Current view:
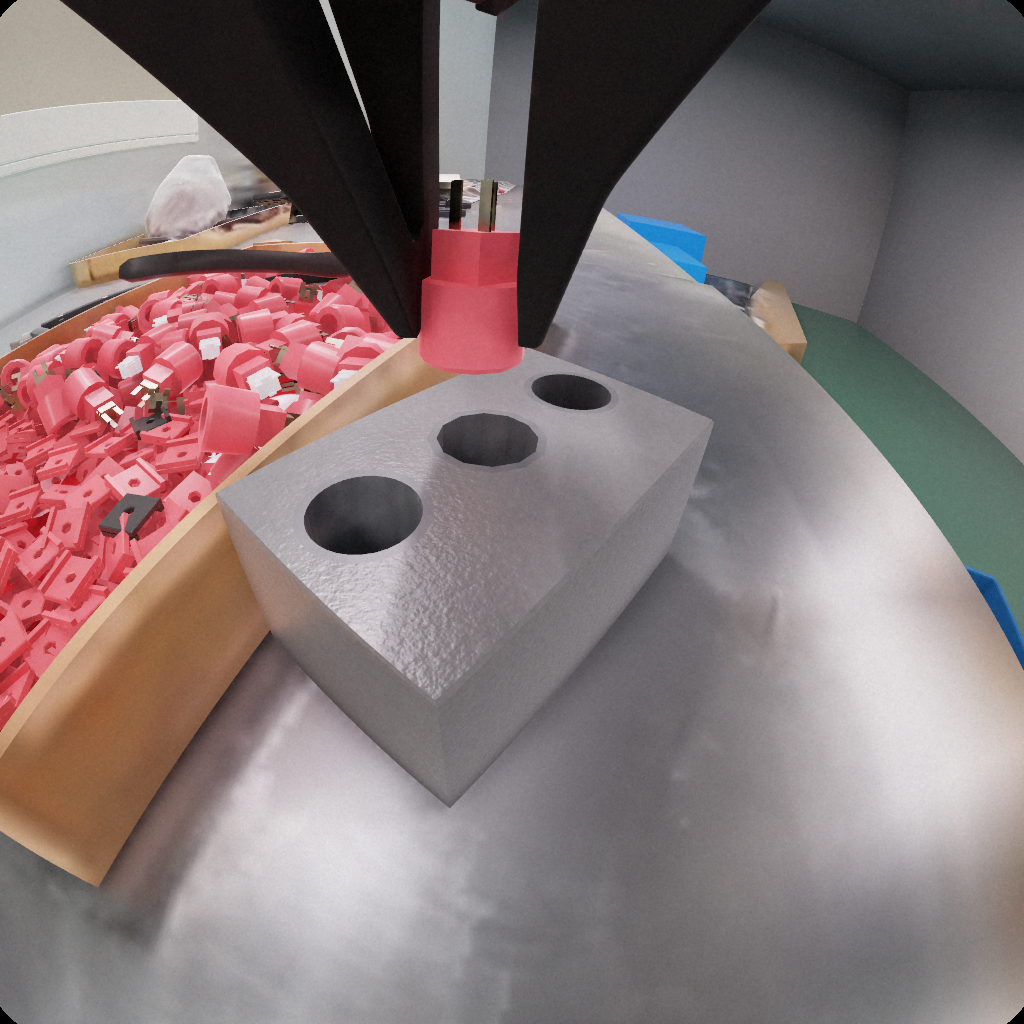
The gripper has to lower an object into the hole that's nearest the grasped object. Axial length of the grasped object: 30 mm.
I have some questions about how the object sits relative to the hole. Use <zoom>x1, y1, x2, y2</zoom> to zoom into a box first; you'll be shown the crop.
<zoom>210, 30, 680, 500</zoom>
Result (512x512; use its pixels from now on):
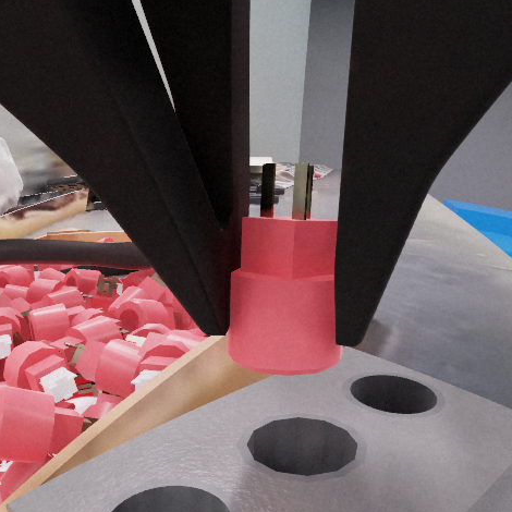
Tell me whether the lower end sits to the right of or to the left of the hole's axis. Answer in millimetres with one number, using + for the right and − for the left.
-3
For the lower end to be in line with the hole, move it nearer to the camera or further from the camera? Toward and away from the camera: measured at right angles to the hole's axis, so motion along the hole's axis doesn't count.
nearer
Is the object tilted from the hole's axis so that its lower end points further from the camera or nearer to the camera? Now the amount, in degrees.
nearer, 4.7°
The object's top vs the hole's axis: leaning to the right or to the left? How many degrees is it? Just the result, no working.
right, 0.1°
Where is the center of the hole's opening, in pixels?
(302, 444)
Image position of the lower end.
(284, 358)
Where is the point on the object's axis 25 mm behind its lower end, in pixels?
(293, 194)
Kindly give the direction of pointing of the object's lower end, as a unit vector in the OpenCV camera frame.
[-0.07, 0.82, 0.57]
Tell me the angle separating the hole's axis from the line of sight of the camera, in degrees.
58.7°
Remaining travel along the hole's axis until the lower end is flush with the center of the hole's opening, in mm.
14 mm
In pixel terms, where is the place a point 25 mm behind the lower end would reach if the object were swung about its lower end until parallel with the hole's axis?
(292, 195)
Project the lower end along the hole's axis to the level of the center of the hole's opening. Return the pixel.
(281, 437)
